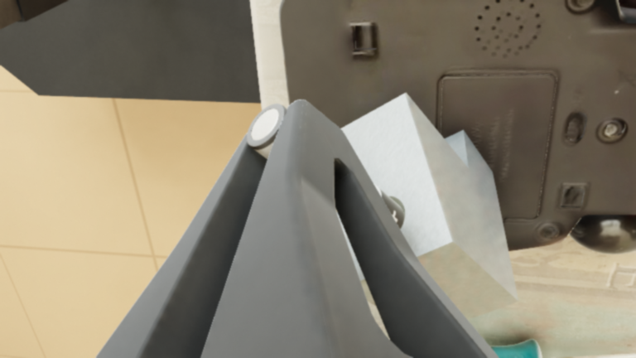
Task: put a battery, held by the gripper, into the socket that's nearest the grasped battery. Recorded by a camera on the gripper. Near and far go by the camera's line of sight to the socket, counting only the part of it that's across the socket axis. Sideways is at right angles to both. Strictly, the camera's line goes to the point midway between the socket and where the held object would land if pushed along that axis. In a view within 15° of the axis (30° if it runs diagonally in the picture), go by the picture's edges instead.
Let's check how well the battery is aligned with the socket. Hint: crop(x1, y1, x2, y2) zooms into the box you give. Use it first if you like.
crop(340, 170, 480, 310)
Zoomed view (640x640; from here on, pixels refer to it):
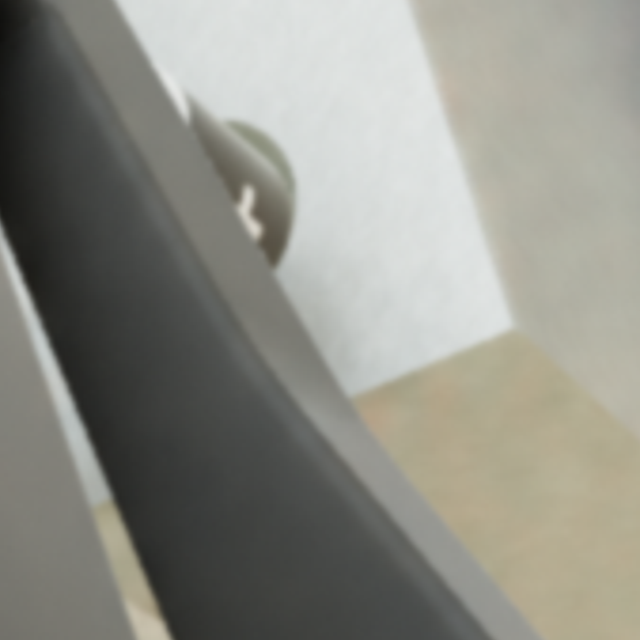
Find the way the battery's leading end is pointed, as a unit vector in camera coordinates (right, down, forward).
[0.63, 0.50, 0.60]
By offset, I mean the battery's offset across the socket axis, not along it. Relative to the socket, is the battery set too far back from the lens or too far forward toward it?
Too far forward toward the lens, 9 mm.
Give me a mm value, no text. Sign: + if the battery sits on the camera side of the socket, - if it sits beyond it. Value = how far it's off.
9
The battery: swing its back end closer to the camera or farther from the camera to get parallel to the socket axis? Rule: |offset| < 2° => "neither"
Closer
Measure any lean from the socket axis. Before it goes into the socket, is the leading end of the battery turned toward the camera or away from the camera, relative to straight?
toward
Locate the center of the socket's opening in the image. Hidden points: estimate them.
x=197, y=219
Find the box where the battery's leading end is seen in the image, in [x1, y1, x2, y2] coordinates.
[149, 170, 307, 339]
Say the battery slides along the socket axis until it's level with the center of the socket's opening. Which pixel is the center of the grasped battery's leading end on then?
x=292, y=306
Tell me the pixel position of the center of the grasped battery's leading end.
x=227, y=254
